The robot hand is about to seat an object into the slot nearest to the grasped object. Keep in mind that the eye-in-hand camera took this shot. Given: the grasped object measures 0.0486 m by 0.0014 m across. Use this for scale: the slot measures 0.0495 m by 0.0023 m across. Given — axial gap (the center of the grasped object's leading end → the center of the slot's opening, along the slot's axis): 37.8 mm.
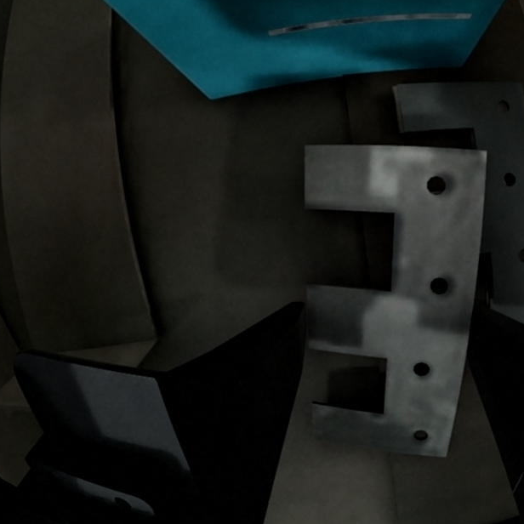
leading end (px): (393, 145)
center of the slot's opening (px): (372, 19)
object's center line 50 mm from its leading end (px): (386, 322)
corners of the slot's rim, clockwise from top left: (283, 28), (457, 14), (455, 18), (284, 32)
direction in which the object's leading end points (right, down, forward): [0.02, -0.96, -0.26]
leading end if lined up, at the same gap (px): (392, 143)
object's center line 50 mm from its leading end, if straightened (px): (417, 333)
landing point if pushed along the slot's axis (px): (373, 24)
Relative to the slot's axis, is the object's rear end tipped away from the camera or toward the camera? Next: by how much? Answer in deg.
away, 12 deg
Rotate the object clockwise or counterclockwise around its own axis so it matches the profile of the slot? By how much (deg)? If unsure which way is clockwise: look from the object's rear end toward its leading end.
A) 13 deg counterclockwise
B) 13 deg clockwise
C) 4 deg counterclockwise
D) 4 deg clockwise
B
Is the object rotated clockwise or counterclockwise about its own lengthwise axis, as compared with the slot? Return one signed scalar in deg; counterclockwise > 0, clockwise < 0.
13
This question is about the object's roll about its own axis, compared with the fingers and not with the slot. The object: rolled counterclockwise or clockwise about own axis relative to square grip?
counterclockwise
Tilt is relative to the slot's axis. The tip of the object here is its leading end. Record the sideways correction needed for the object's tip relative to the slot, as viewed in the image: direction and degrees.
Left, 10°
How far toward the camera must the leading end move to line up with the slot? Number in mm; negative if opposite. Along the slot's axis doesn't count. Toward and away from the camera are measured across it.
3
